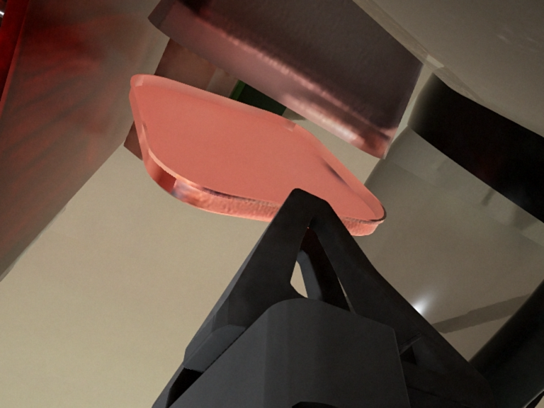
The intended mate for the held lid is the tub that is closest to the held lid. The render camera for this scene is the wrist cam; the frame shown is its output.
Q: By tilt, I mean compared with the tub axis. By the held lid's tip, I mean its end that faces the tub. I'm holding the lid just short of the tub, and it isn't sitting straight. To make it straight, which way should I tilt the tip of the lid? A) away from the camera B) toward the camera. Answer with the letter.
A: A

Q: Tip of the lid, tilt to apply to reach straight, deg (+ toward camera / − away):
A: -2°

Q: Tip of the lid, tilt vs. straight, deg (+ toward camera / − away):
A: 2°

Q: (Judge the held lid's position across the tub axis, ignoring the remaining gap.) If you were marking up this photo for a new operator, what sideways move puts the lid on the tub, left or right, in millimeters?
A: Left, 8 mm

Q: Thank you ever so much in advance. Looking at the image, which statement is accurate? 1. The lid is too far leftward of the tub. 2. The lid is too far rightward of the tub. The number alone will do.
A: 2

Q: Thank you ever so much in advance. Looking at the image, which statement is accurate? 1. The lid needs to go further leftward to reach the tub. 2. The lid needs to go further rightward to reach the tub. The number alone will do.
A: 1

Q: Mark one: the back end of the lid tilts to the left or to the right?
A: right

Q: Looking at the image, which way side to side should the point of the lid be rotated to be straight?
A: Right

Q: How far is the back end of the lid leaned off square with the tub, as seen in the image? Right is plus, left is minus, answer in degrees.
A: 6°
